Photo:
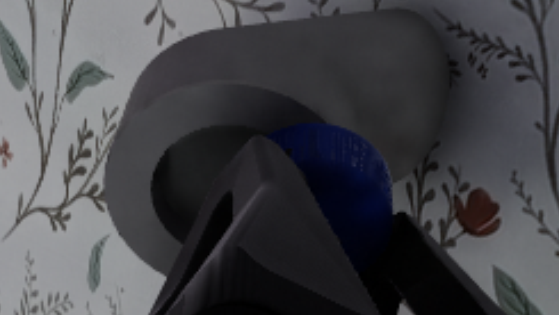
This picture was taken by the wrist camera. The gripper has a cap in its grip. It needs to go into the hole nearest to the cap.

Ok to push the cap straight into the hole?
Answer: No. Tilt the cap's rear end 4 degrees nearer to the camera, pivoting on its leading end. Move the cap 16 mm to the left and 5 mm further from the camera. Then guide it straight in.
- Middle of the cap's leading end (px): (313, 186)
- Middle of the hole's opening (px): (232, 195)
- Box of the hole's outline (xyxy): [151, 125, 312, 259]
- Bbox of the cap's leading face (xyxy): [235, 122, 390, 246]
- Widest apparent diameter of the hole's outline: 163 px
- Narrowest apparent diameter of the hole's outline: 134 px
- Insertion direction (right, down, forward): [0.01, -0.43, 0.90]
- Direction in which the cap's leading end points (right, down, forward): [0.00, -0.48, 0.87]
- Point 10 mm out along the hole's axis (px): (227, 226)
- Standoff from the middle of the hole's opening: 2 mm
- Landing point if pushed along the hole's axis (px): (313, 181)
